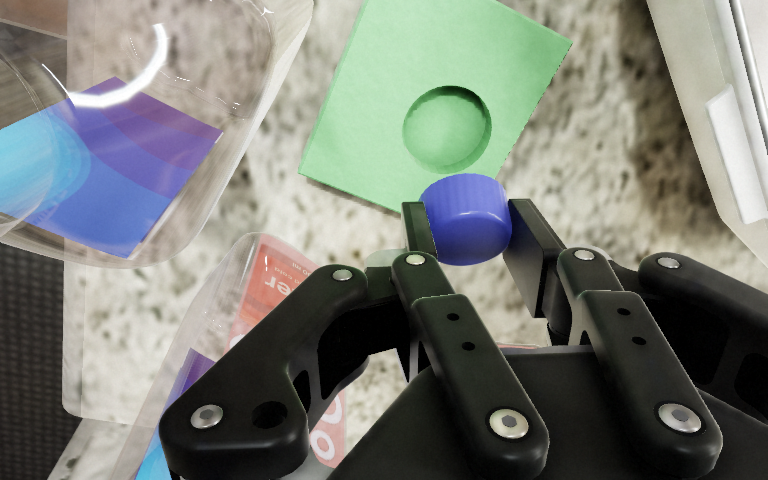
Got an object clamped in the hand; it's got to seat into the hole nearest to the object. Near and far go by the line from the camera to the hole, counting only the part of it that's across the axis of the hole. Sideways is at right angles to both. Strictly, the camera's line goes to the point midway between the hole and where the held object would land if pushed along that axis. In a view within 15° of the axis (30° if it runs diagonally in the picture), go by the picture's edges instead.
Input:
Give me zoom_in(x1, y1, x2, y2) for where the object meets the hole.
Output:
zoom_in(350, 10, 630, 290)
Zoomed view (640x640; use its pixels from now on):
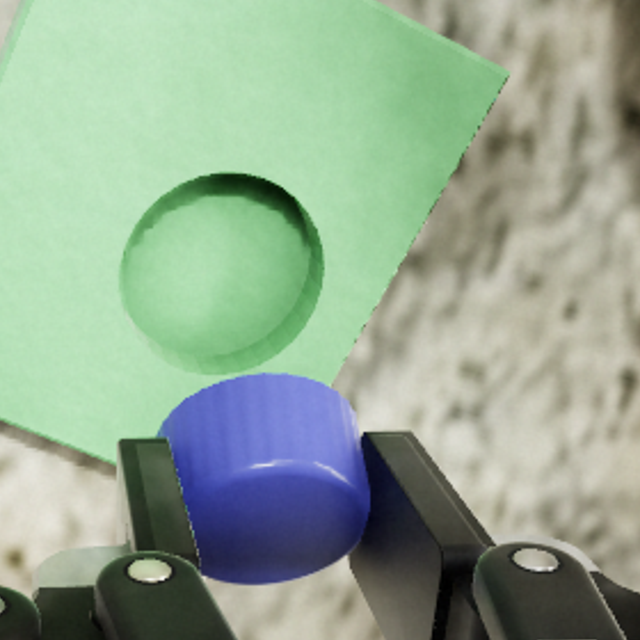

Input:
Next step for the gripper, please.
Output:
Swing the object's rear end 14.0° right and 21.7° closer to the camera, pivoting on its leading end. Shift the object 7.7 mm right and 15.1 mm closer to the camera. Then slide it straight in.
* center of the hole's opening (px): x=221, y=278
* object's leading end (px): x=255, y=443
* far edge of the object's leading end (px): x=295, y=496
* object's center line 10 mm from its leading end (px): x=263, y=495
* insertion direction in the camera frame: [-0.06, -0.47, 0.88]
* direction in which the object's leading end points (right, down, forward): [-0.03, -0.80, 0.59]
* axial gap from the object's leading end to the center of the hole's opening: 30.5 mm
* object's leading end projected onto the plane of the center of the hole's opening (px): x=221, y=373
